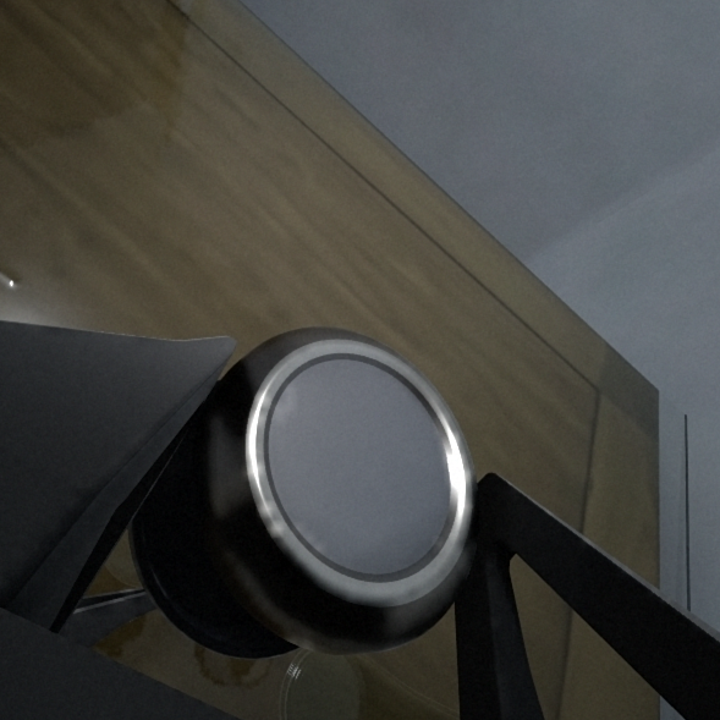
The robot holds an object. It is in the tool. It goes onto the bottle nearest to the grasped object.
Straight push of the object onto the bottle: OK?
No. Swing the object's back end 4 degrees toward the bottom of the picture, pivoting on its leading end. Shift the object 1.6 mm toward the bottom of the picture and 11.7 mm toward the viewer. Then push it straight on.

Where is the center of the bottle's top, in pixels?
[268, 495]

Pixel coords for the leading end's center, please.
[337, 466]

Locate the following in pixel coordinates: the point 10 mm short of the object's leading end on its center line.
[360, 455]

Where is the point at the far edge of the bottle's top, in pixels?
[369, 464]

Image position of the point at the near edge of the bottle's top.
[131, 537]

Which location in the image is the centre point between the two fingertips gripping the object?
[349, 428]

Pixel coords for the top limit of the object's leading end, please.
[294, 337]

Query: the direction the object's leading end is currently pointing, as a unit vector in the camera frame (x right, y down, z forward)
[-0.37, 0.52, 0.77]

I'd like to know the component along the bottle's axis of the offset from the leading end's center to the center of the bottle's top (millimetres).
13.9 mm

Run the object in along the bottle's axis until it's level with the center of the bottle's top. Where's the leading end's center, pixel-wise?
[309, 475]

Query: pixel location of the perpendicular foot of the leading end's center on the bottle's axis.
[293, 488]
